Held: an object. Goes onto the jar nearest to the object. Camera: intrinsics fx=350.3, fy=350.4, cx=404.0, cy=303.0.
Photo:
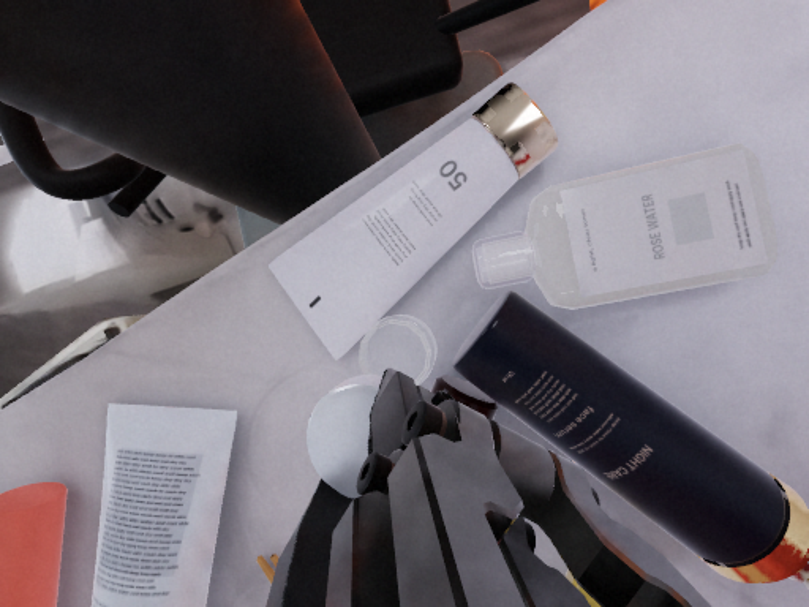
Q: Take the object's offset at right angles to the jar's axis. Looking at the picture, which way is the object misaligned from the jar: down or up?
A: Down
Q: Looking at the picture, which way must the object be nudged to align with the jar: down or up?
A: Up
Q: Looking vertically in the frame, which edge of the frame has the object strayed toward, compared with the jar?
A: The bottom edge
